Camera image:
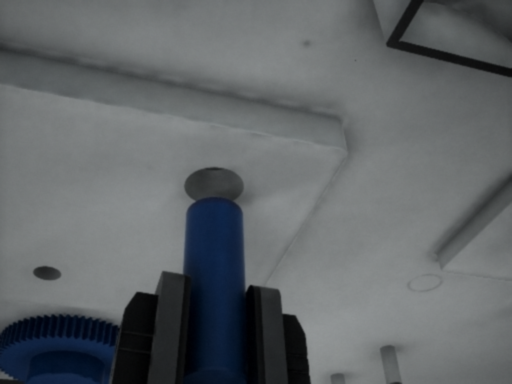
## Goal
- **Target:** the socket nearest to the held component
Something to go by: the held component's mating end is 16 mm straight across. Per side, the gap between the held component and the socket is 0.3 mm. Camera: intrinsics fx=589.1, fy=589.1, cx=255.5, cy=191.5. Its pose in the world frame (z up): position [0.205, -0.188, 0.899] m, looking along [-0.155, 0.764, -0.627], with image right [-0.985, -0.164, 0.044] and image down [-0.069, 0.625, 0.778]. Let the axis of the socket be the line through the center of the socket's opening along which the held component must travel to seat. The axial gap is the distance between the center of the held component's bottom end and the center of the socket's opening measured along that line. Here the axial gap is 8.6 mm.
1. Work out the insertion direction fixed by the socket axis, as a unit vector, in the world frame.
[0.00, 0.00, -1.00]

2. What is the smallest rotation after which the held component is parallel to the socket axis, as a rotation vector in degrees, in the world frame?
[-4, -1, 0]

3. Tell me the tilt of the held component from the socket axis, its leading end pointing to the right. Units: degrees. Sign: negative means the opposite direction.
1

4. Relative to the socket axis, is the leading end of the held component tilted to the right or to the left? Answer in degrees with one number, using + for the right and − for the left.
1

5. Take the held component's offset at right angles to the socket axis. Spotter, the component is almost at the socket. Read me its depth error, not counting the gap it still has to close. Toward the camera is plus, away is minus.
-1.8 mm

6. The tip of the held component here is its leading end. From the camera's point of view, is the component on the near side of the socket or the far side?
The far side.

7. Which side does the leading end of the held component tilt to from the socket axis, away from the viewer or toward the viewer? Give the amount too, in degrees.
4° away

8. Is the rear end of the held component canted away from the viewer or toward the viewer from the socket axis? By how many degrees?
4° toward

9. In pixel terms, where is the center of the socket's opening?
[214, 187]

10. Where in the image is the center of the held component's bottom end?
[214, 214]

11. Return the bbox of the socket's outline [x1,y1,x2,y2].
[184, 167, 243, 204]

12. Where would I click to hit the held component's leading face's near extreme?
[214, 195]

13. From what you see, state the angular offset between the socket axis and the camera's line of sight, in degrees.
51

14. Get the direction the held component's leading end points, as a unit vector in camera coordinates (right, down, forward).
[-0.04, -0.73, 0.68]

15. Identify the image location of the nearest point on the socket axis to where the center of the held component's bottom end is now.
[214, 211]

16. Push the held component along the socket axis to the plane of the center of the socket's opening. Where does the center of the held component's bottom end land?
[214, 191]
